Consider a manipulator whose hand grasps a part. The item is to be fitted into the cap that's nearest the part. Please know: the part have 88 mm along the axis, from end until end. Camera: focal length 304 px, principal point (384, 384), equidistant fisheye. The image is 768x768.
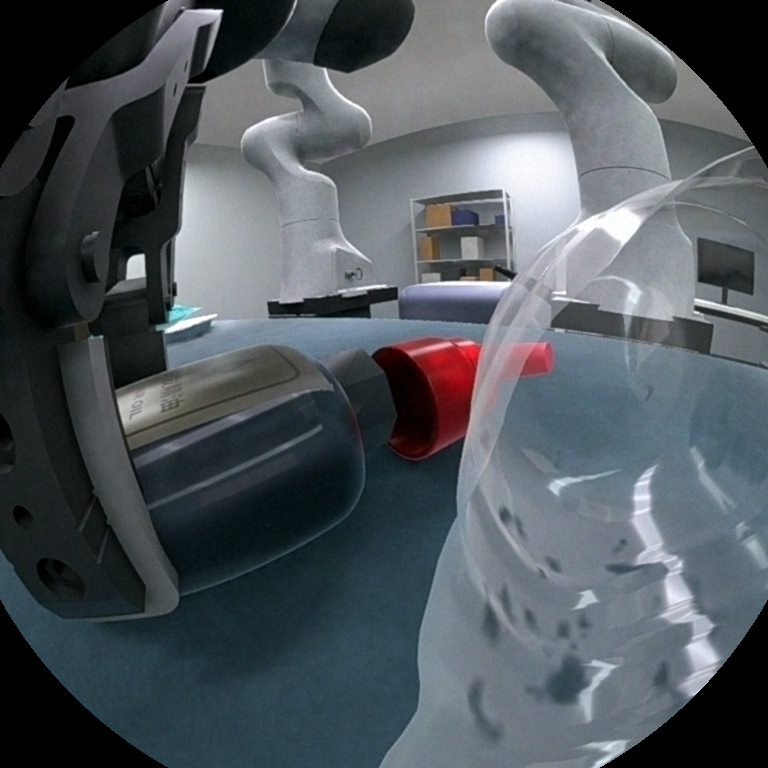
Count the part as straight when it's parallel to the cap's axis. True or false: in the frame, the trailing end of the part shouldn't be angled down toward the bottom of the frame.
True
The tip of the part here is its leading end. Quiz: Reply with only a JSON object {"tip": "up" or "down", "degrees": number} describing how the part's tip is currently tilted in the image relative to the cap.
{"tip": "up", "degrees": 3}
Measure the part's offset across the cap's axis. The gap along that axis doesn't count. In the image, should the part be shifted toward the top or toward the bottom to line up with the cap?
Toward the bottom
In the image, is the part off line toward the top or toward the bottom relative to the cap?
Toward the top
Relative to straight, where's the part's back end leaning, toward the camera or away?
It's leaning away from the camera.
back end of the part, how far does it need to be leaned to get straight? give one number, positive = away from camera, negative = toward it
-2°
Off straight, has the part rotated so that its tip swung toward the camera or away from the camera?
Toward the camera
